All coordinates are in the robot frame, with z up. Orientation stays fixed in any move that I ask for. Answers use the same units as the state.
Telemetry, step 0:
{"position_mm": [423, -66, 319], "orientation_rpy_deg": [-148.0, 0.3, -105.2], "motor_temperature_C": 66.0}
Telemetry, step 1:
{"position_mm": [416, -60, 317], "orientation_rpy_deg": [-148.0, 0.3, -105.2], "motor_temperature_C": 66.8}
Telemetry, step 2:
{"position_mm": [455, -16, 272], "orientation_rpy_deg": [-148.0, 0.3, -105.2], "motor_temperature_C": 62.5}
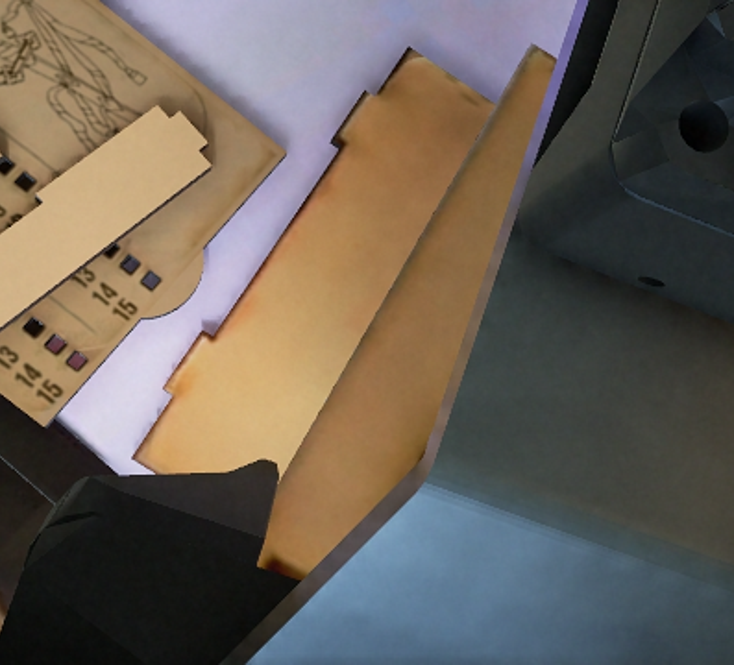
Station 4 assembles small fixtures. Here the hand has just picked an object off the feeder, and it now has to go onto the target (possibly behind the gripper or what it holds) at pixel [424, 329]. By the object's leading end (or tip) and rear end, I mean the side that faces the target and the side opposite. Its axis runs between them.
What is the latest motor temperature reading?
62.5 C
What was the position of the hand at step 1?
[416, -60, 317]
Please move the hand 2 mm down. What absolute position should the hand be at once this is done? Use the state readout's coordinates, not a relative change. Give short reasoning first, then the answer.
Now at [455, -16, 272]
Move by [0, 0, -2]
x: 455 + 0 = 455
y: -16 + 0 = -16
z: 272 - 2 = 270
So: [455, -16, 270]
